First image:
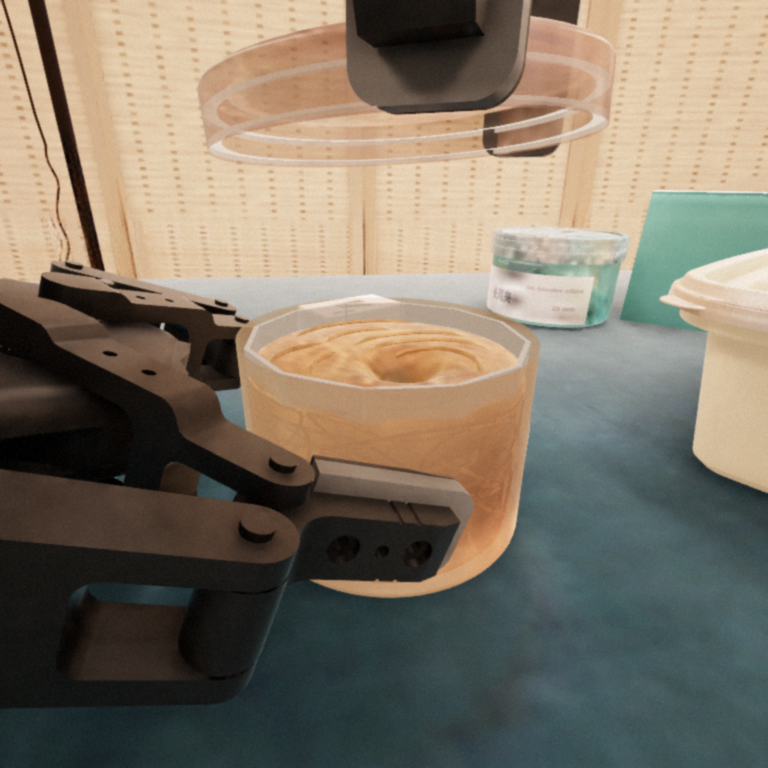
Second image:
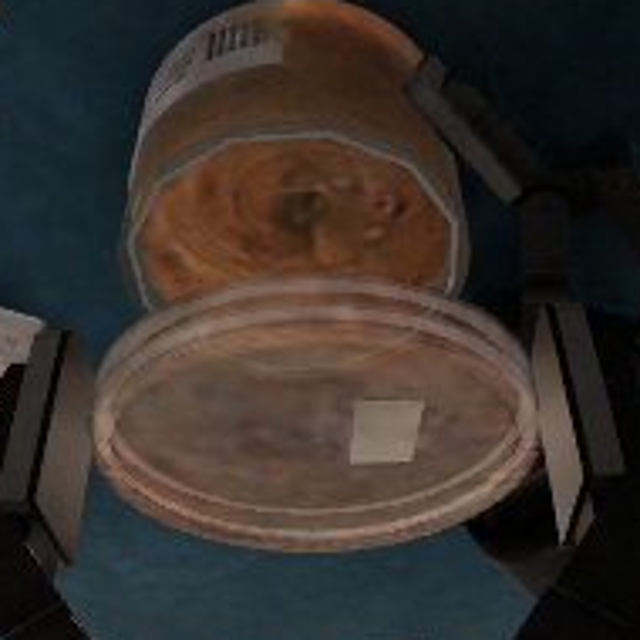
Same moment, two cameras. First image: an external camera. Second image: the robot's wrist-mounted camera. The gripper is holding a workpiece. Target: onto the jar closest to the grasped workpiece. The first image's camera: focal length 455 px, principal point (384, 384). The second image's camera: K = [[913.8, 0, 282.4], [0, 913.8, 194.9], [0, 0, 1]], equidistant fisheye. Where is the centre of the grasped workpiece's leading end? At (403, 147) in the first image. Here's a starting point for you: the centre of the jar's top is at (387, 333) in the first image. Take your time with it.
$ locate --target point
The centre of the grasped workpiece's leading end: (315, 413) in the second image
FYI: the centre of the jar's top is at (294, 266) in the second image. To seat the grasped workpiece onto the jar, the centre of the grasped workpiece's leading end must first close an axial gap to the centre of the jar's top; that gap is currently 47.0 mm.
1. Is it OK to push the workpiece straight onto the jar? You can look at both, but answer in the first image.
Not yet. Swing the workpiece's rear end 4.2° right and 2.3° toward the camera, pivoting on its leading end. Move the workpiece 3 mm left and 6 mm away from the camera. Then slide it straight on.

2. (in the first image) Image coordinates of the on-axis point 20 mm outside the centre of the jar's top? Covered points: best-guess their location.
(389, 262)

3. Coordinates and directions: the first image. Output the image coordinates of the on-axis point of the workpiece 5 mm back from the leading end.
(402, 123)

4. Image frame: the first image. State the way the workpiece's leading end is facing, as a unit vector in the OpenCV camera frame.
[0.06, 0.93, 0.36]

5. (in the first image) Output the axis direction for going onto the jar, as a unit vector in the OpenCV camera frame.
[-0.02, 0.92, 0.40]

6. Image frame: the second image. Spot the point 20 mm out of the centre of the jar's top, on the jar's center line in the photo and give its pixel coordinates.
(294, 329)

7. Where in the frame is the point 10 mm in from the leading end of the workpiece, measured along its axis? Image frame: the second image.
(315, 457)

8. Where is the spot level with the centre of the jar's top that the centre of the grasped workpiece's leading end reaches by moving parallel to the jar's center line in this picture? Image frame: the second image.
(311, 250)

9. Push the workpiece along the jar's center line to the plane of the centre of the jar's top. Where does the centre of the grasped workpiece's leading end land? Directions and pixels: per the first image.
(397, 340)

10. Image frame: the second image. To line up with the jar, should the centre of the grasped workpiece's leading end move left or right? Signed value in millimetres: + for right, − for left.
-4

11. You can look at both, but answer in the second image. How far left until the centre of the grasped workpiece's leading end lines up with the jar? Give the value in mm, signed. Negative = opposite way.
4

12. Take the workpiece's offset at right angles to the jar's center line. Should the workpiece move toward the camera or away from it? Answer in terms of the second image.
away
